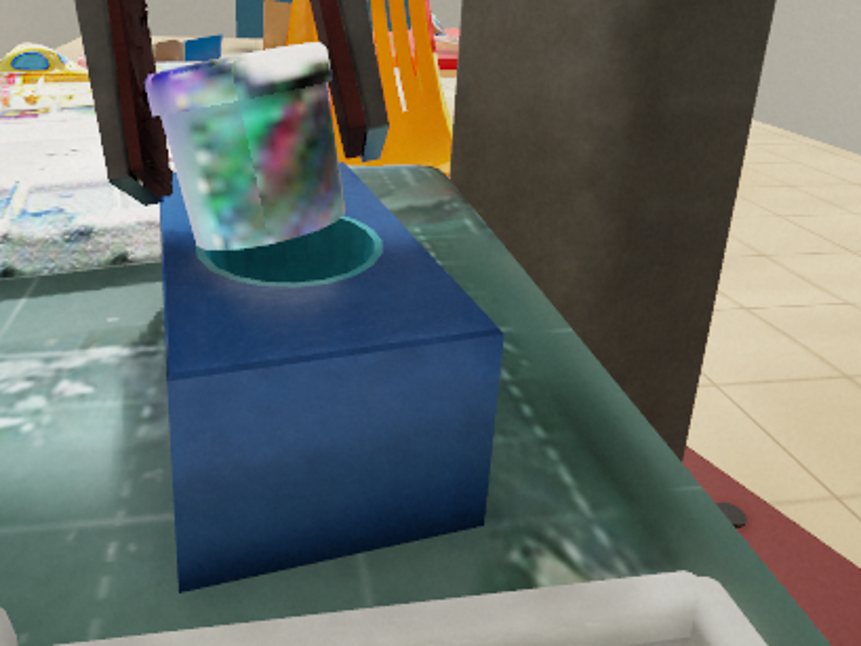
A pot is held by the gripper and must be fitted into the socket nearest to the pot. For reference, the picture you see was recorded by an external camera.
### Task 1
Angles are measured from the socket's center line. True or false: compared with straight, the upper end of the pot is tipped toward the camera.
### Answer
False

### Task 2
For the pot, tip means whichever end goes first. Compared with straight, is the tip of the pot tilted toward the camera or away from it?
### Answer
The tip is tilted 10.1° toward the camera.

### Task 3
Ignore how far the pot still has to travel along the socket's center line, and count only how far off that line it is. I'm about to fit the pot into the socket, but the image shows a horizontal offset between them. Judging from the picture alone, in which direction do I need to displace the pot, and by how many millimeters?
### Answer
Right, 3.4 mm.

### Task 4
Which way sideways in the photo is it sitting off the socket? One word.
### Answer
left

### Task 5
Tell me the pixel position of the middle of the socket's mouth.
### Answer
(290, 242)

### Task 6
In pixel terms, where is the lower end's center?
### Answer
(271, 225)

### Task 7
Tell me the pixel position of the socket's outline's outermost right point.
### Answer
(374, 241)

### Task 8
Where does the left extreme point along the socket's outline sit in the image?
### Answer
(204, 243)

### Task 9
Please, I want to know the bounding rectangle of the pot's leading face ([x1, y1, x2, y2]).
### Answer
[195, 204, 346, 250]

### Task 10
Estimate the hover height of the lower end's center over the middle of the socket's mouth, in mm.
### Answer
3.8 mm

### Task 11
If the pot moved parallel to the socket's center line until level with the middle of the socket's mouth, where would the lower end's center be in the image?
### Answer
(271, 243)
